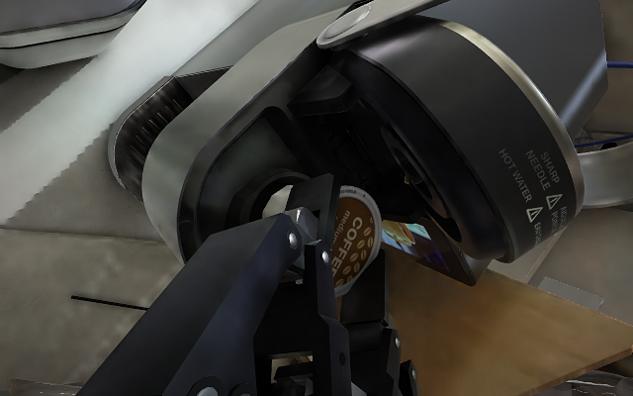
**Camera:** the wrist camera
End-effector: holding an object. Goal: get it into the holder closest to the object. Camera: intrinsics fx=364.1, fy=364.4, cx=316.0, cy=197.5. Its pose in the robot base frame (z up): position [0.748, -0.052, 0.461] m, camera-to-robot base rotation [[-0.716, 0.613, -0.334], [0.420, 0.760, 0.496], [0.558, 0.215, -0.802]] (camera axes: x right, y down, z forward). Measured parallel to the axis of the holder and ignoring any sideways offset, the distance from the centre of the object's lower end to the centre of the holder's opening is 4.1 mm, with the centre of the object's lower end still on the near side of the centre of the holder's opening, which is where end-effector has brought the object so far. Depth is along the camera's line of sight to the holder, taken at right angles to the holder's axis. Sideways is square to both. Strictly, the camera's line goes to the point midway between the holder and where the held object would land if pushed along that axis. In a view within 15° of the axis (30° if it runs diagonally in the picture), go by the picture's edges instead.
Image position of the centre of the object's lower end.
(291, 218)
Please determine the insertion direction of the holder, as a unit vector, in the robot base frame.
[0.00, 0.00, -1.00]
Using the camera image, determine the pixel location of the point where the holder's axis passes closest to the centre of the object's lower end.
(291, 219)
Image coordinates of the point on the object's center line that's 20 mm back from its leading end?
(310, 228)
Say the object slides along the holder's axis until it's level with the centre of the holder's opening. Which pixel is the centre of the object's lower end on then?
(287, 216)
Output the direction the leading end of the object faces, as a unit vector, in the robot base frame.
[0.00, 0.02, -1.00]
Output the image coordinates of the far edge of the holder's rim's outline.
(316, 232)
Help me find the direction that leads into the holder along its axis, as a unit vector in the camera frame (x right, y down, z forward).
[-0.56, -0.22, 0.80]
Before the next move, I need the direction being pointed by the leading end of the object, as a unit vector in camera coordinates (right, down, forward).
[-0.55, -0.21, 0.81]
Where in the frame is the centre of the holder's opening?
(287, 217)
